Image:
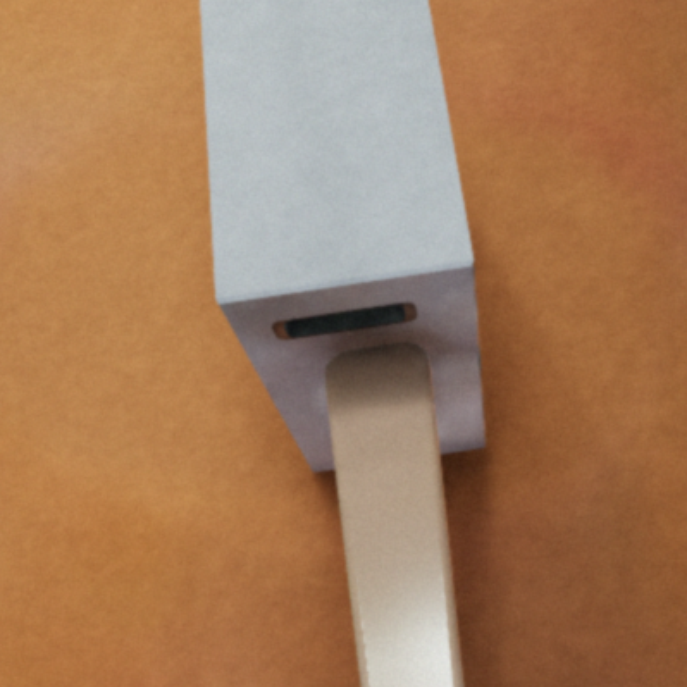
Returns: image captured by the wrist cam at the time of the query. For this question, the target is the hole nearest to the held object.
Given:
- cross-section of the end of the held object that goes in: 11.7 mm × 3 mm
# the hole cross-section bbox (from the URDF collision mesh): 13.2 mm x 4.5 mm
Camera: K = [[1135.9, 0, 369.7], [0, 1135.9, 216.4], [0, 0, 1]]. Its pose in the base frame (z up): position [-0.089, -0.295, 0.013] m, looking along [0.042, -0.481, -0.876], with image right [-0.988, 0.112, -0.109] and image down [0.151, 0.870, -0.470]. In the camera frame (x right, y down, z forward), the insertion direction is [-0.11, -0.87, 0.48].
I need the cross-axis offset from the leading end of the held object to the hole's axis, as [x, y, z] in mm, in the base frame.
[2.6, 0.0, 5.1]
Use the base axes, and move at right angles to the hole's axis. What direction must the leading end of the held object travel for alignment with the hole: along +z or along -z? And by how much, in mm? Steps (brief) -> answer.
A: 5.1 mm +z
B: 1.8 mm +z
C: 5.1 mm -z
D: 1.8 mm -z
Move right ≈ -2.9 mm, along [-1.00, 0.00, -0.07]
Move farther from the camera ≈ -4.9 mm, along [0.07, 0.00, -1.00]
z: -2.9 × -0.07 + -4.9 × -1.0 = 5.1 mm
So: A
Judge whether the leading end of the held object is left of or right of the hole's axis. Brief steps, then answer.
Leading end at x=375, y=352, hole at x=345, y=321
Gap along the axis ≈ 2.0 mm
Pushed straight in, it lands at x=373, y=335
Its miss has a component of 26.4 px right
Scale that way ≈ 9.0 px/mm
Offset = 26.4 / 9.0 = 2.9 mm
So: right
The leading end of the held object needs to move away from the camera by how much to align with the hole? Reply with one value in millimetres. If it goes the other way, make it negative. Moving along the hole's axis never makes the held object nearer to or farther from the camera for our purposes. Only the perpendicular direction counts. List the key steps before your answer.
Leading end at x=375, y=352, hole at x=345, y=321
Gap along the axis ≈ 2.0 mm
Pushed straight in, it lands at x=373, y=335
Its miss has a component of 17.5 px farther from the camera
Scale that way ≈ 3.56 px/mm
Offset = 17.5 / 3.56 = 4.9 mm
So: -4.9
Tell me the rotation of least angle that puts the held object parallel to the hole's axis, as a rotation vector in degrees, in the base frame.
[-21, 0, -1]
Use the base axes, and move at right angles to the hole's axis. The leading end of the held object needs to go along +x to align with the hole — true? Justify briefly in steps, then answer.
Move right ≈ -2.9 mm, along [-1.00, 0.00, -0.07]
Move farther from the camera ≈ -4.9 mm, along [0.07, 0.00, -1.00]
x: -2.9 × -1.0 + -4.9 × 0.07 = 2.6 mm
So: yes
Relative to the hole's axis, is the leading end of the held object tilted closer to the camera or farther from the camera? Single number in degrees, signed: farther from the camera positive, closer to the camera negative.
21
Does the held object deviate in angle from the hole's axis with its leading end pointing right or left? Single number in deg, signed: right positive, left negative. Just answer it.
1
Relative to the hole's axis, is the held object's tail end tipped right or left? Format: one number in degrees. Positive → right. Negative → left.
-1
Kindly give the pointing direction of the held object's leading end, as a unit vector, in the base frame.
[0.01, -0.93, -0.37]
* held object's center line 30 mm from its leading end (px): x=401, y=589
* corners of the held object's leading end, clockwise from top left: x=325, y=350, x=421, y=335, x=424, y=353, x=330, y=368
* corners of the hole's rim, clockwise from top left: x=281, y=322, x=403, y=304, x=406, y=320, x=288, y=338
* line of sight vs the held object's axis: 47°
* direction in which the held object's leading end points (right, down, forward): [-0.08, -0.64, 0.77]
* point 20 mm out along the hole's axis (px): x=365, y=503
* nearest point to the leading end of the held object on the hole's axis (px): x=346, y=338
